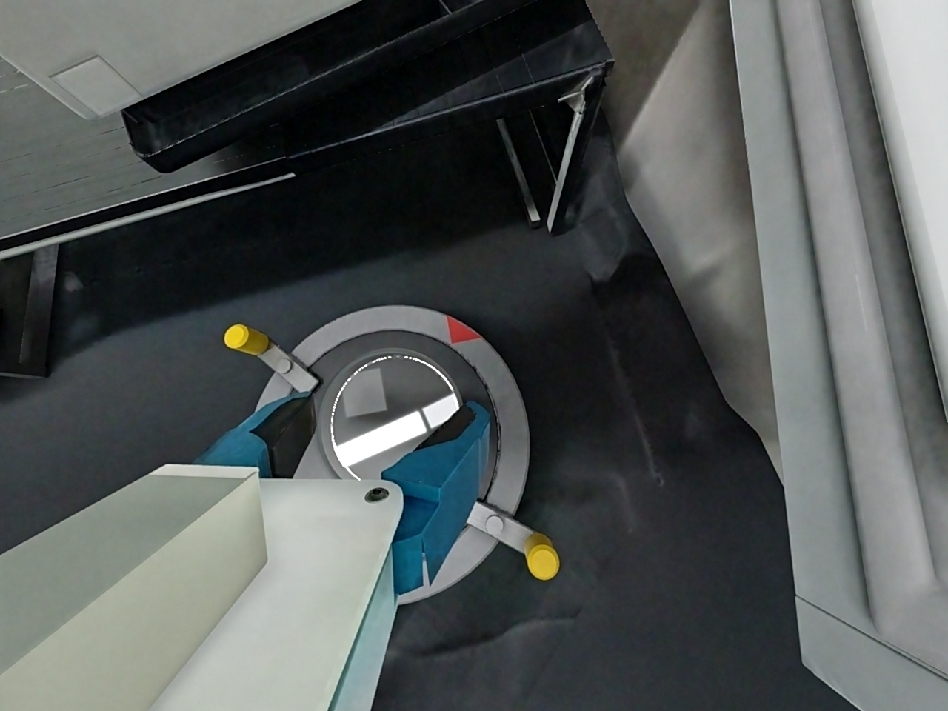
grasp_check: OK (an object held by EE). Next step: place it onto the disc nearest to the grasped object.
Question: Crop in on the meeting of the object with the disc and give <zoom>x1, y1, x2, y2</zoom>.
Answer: <zoom>160, 241, 630, 711</zoom>
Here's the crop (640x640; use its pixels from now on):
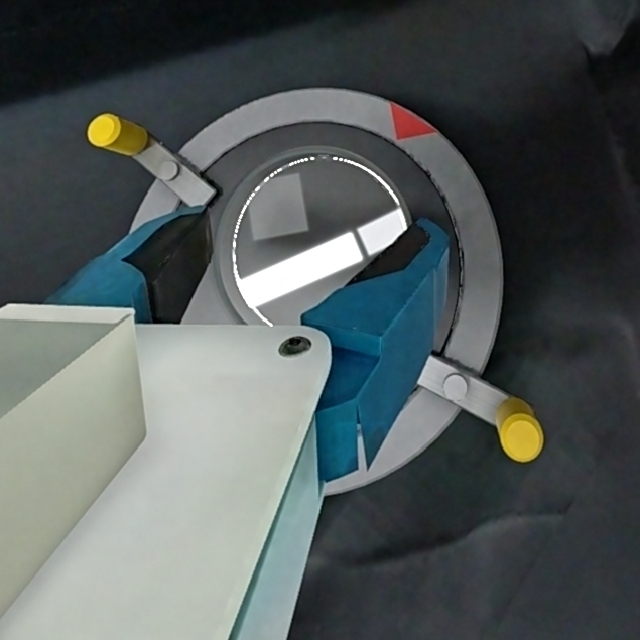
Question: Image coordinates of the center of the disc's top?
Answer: (305, 269)
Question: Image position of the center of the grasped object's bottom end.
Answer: (319, 246)
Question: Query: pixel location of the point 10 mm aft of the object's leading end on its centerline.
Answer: (312, 247)
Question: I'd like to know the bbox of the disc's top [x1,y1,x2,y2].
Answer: [154, 122, 460, 444]
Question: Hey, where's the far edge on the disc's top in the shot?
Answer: (155, 274)
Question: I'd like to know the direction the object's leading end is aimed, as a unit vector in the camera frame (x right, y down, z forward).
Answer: [0.08, 0.14, 0.99]
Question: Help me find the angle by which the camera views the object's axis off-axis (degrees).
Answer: 19.7
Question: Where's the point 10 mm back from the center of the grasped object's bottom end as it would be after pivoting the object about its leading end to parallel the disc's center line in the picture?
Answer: (312, 245)
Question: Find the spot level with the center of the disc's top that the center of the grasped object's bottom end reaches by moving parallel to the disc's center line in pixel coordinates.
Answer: (335, 246)
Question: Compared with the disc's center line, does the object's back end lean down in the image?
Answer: Yes
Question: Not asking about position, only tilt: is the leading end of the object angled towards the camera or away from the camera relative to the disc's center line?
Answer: Towards
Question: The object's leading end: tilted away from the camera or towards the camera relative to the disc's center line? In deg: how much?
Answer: 1.7° towards
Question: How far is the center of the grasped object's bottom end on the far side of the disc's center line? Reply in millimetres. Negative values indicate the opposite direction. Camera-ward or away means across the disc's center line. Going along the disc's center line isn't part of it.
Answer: -16
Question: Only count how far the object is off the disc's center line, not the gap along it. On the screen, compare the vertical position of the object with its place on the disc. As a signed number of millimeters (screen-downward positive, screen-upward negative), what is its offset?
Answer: -11 mm
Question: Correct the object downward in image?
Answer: Yes
